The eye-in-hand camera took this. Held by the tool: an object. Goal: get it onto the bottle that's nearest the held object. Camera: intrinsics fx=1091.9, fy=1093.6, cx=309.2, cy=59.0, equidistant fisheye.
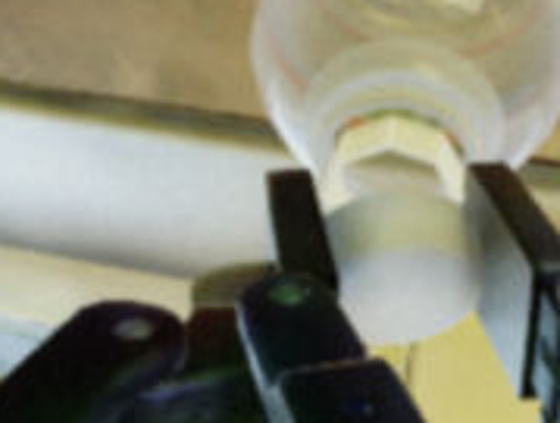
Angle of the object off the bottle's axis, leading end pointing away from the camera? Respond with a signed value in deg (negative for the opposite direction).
-10.5

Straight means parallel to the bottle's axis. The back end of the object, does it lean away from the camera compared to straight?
Yes

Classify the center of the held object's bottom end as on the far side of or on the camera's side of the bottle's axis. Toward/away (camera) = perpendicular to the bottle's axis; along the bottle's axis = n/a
Far side

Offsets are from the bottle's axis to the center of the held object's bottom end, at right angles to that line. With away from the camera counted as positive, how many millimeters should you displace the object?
-3.5 mm

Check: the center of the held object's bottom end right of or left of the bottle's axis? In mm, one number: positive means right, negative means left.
0.7

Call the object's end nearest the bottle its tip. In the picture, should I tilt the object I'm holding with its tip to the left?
No

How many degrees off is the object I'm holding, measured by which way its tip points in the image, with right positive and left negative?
-14.3°

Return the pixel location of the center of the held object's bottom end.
(389, 245)

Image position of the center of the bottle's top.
(392, 199)

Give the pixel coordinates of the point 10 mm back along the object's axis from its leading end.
(398, 297)

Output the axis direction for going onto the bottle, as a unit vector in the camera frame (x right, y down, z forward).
[0.15, -0.53, 0.83]

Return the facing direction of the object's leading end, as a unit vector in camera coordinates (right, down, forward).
[-0.09, -0.69, 0.72]

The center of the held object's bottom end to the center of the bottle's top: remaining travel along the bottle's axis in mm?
7.3 mm

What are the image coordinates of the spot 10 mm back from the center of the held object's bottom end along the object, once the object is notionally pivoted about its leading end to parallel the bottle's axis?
(383, 289)

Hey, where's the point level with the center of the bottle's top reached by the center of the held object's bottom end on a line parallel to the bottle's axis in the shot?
(394, 216)

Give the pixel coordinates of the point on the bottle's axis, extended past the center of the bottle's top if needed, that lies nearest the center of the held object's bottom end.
(388, 228)

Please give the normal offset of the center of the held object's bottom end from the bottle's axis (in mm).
3.6 mm
